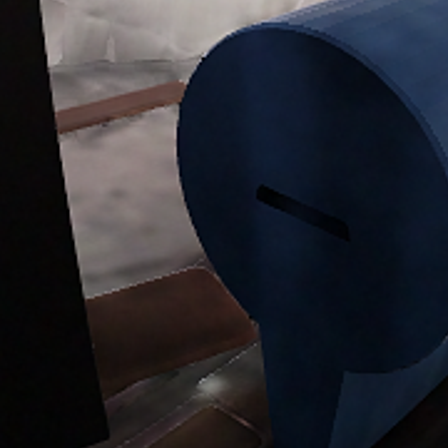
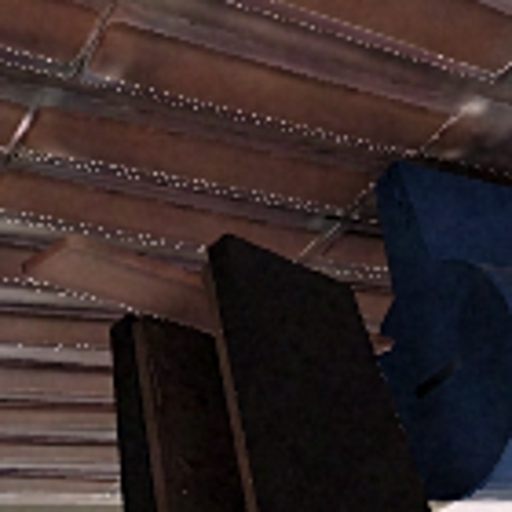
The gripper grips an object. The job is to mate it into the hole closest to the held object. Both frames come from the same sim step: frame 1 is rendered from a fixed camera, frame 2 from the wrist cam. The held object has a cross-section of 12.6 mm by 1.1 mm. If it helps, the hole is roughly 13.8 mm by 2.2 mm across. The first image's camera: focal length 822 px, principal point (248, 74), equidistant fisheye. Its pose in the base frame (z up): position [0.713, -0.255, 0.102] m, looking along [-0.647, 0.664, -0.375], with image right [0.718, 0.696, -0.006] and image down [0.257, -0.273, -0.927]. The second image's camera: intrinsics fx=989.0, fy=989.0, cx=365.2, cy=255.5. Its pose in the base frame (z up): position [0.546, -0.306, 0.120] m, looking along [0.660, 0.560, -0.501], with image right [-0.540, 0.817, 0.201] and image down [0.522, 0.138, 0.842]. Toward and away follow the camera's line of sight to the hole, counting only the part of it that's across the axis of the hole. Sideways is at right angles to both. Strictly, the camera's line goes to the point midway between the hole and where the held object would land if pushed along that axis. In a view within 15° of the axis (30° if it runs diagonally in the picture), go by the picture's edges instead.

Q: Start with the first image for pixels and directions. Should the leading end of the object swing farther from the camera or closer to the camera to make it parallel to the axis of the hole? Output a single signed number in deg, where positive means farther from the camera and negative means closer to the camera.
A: 11
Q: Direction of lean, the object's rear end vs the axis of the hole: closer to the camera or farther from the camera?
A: Farther
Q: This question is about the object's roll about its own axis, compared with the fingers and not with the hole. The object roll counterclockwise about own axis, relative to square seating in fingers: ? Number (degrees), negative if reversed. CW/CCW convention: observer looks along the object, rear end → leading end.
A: -9
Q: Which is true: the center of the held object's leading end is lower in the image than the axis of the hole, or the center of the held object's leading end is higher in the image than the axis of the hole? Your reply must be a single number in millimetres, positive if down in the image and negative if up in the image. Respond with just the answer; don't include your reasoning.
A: 4.1
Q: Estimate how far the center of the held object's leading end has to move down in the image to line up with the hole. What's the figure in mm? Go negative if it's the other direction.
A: -4.1
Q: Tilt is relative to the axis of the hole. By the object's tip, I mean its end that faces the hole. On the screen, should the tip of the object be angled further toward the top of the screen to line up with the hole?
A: Yes
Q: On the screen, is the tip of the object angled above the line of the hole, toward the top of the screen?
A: No
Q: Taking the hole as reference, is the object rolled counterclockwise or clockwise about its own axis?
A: Clockwise
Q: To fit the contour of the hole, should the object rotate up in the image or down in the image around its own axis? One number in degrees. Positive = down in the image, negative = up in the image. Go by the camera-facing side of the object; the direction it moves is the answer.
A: -5
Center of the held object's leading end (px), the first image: (233, 296)
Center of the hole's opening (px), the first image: (301, 211)
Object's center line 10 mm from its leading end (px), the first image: (143, 325)
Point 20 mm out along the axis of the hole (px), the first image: (162, 290)
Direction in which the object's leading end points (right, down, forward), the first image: [0.87, -0.17, 0.46]
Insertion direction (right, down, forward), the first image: [0.70, -0.27, 0.66]
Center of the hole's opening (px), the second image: (438, 378)
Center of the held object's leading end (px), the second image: (370, 356)
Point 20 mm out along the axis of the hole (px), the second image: (342, 370)
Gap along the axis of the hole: 12.3 mm
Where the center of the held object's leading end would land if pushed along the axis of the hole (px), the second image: (427, 362)
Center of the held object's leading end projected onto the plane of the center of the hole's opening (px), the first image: (312, 248)
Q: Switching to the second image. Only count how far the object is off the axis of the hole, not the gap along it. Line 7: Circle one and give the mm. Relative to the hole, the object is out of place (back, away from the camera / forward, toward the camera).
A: Back, away from the camera, 3.5 mm
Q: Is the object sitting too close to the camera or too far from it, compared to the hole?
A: Too far
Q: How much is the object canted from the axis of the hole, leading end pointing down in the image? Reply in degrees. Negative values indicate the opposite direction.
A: 7
